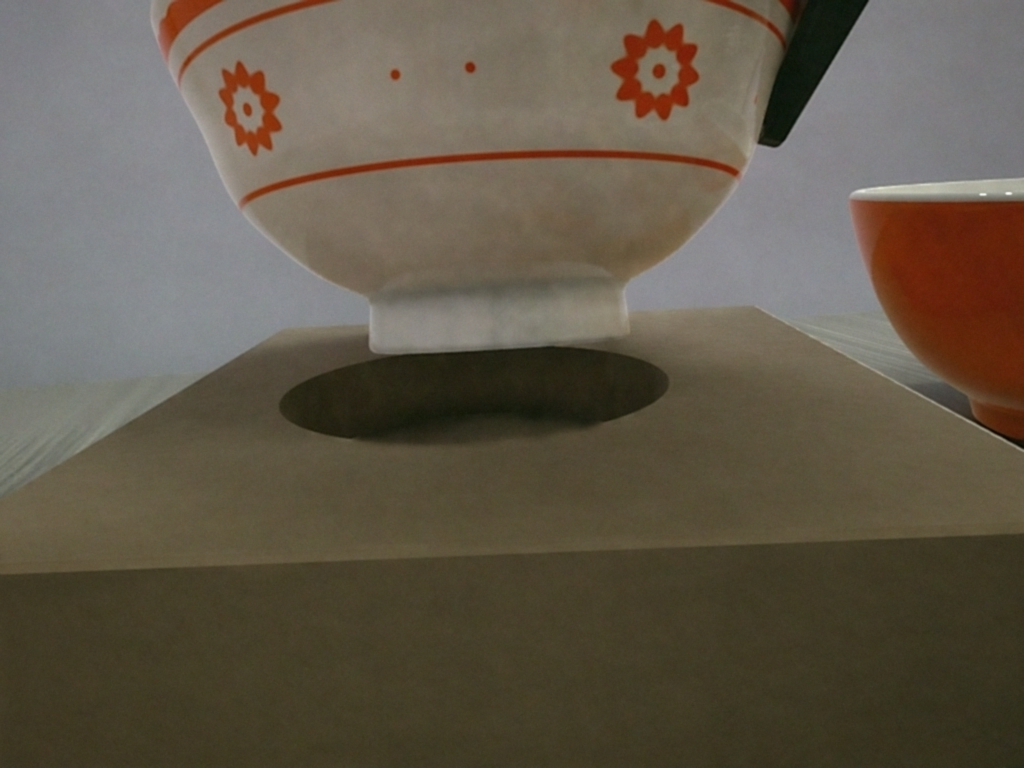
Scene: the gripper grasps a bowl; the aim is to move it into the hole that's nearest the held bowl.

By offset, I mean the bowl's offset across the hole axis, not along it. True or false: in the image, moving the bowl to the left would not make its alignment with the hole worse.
True

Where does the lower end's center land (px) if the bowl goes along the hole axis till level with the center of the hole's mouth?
(501, 372)

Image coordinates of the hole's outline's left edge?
(283, 395)

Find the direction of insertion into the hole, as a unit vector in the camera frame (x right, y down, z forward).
[0.05, 0.97, 0.24]

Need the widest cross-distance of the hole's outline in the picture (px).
391 px

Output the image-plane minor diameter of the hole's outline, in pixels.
95 px

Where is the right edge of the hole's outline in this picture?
(664, 372)

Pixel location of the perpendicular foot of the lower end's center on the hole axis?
(473, 355)

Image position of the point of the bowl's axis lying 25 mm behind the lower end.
(492, 216)

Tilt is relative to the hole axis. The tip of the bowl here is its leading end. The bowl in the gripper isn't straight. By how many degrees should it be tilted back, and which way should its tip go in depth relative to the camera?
10°, tip away from the camera

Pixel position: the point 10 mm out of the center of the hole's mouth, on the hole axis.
(472, 331)

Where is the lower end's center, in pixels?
(500, 345)

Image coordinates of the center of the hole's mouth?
(475, 383)

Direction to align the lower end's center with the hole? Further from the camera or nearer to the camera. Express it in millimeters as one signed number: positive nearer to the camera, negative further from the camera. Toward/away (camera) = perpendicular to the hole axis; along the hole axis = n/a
+8

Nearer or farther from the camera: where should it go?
nearer

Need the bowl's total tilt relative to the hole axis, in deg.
10 deg
